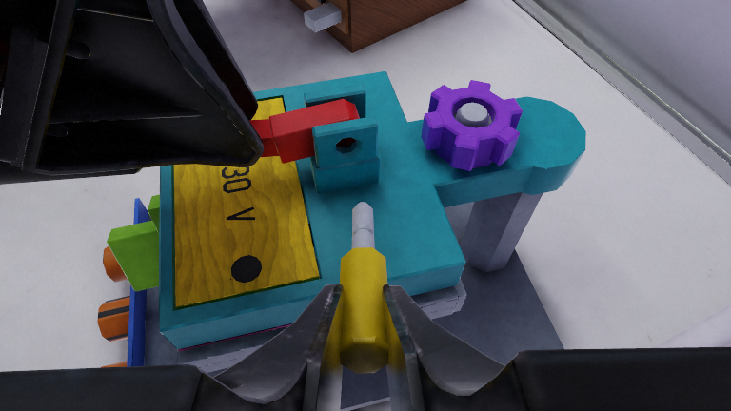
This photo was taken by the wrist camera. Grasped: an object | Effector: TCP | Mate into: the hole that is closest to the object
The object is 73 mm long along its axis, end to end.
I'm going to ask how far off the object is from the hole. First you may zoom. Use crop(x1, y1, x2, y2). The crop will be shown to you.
crop(240, 80, 460, 300)
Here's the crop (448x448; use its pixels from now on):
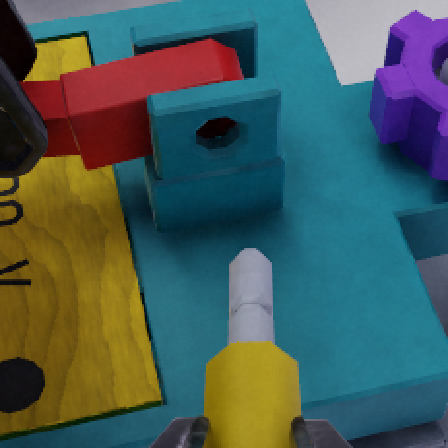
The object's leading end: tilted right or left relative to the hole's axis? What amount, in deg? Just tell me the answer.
right, 8°
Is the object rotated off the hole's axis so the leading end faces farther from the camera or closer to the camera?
farther
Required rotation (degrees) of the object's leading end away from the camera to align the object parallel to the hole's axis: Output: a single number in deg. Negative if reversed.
-22
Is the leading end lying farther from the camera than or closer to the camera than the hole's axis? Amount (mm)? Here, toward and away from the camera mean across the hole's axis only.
closer, 0.9 mm
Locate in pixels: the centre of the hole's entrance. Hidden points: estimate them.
(219, 138)
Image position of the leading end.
(250, 258)
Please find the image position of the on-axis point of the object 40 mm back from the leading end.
(252, 399)
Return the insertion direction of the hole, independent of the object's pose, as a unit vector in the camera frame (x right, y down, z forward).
[-0.23, -0.80, 0.56]
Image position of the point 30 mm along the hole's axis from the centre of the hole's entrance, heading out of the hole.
(250, 248)
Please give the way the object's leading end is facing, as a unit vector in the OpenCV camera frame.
[-0.01, -0.56, 0.83]
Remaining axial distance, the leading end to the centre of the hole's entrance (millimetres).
33.1 mm
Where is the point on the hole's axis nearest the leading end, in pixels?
(253, 260)
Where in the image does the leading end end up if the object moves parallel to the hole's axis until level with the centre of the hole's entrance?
(216, 135)
